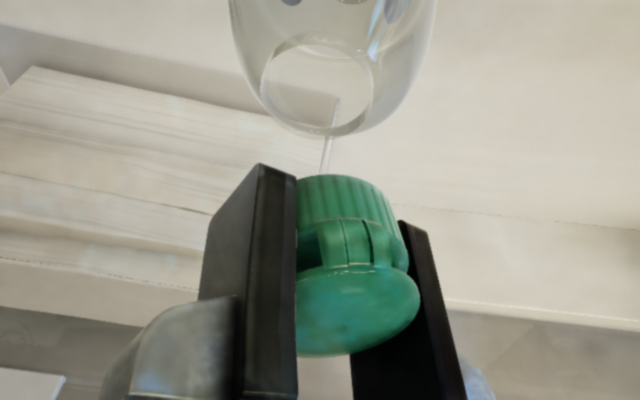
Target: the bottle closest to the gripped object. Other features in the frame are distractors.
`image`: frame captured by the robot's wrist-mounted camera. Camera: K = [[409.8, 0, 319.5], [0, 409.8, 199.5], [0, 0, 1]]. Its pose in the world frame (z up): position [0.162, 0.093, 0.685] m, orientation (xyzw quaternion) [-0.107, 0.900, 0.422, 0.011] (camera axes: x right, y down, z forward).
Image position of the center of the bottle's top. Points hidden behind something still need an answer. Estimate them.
[318, 85]
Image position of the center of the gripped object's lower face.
[320, 228]
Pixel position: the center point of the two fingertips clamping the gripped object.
[319, 220]
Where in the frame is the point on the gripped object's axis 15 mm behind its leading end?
[332, 292]
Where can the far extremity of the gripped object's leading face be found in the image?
[314, 272]
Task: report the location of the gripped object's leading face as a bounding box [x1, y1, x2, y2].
[247, 173, 392, 272]
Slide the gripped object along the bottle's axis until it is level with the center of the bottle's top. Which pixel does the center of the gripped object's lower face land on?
[332, 144]
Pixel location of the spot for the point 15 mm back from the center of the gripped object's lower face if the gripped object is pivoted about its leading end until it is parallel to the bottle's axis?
[311, 296]
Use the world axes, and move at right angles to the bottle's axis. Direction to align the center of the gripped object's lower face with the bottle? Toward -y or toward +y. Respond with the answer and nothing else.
-y
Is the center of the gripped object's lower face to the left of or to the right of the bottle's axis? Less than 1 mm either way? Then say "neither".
Right
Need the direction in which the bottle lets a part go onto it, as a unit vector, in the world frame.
[0.00, 0.00, -1.00]
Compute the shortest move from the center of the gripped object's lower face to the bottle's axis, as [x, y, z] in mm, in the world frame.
[6.3, -15.6, 0.0]
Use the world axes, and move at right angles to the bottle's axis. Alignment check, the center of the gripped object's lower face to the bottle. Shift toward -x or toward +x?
+x
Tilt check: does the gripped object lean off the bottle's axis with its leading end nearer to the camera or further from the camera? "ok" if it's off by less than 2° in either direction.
Further
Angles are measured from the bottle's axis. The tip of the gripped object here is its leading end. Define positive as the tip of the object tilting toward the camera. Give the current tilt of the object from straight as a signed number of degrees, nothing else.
-6
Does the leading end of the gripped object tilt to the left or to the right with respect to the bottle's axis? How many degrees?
14° left
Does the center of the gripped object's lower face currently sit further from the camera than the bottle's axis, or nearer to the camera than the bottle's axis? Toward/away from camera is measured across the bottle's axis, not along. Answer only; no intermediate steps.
Further
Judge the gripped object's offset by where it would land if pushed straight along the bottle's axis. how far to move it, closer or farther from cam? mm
closer, 16 mm
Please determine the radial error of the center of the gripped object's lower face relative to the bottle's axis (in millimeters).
17
